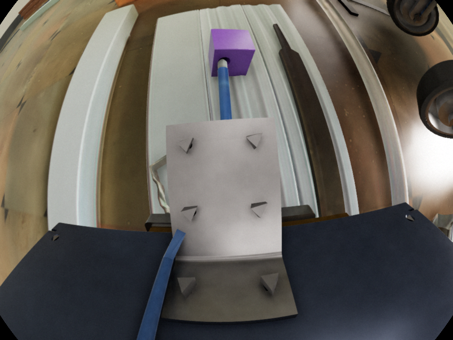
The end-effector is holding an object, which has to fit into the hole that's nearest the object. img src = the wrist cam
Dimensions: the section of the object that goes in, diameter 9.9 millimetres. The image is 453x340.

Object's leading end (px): (222, 60)
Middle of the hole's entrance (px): (224, 61)
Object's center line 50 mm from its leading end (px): (225, 104)
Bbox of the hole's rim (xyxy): [217, 57, 230, 65]
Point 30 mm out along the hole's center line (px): (228, 84)
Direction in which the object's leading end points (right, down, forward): [-0.06, -0.99, 0.11]
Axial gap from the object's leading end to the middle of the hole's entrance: 2.5 mm
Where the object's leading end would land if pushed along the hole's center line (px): (221, 58)
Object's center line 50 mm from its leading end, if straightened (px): (230, 102)
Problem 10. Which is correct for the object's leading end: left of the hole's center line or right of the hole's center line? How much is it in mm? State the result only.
Left, 1.8 mm
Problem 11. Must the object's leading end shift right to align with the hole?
Yes
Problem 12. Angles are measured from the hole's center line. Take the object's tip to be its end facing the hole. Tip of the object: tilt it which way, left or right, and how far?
5.3° to the left
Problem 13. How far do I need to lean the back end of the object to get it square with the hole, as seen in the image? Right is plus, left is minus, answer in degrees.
5.3°
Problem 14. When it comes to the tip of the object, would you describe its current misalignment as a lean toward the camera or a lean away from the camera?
Toward
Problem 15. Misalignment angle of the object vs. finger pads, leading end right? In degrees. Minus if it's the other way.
-0.1
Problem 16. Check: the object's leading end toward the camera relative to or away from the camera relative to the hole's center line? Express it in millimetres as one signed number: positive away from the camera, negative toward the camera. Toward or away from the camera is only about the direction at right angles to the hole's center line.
-4.5
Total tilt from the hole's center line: 6.2°
